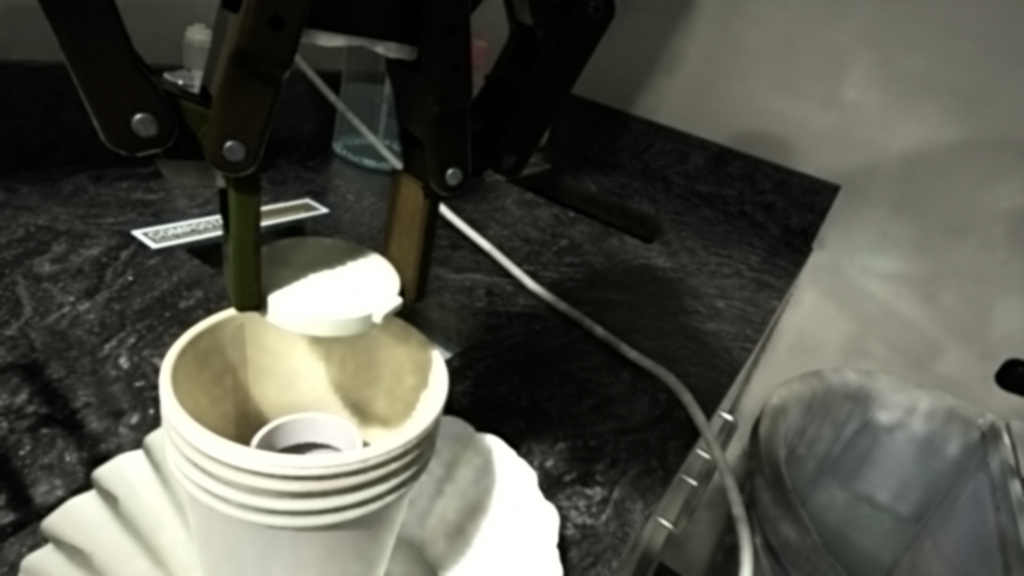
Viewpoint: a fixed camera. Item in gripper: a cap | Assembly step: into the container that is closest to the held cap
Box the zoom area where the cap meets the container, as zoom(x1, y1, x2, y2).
zoom(80, 36, 620, 576)
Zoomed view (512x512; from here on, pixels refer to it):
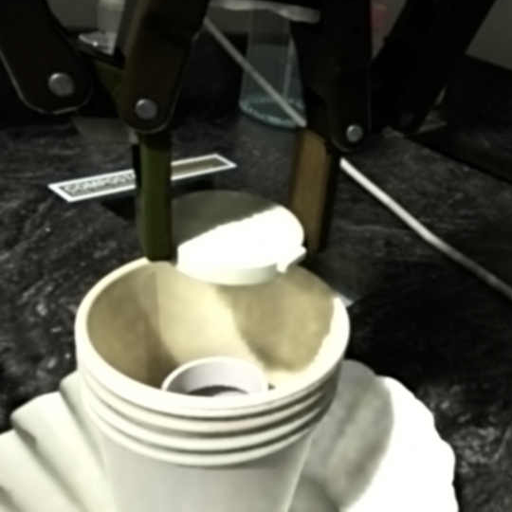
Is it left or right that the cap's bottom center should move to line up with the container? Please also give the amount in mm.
0 mm
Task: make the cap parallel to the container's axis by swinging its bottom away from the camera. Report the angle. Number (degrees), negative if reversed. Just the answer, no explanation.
-3
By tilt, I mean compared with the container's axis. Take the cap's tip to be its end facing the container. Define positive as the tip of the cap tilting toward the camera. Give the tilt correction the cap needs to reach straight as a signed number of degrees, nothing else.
3
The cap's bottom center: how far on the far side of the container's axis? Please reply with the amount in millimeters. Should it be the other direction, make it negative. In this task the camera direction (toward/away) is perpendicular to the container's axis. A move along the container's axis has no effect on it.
0
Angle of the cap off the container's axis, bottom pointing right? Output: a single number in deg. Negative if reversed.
-1
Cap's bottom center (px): x=231, y=244
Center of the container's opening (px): x=222, y=312
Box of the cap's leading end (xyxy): [156, 208, 299, 285]
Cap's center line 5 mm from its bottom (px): x=233, y=230
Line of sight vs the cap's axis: 57°
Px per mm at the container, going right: 3.1
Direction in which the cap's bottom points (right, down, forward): [-0.27, 0.83, 0.48]
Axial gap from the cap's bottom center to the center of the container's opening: 26 mm
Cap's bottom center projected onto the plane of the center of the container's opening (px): x=224, y=311
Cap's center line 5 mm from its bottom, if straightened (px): x=232, y=230
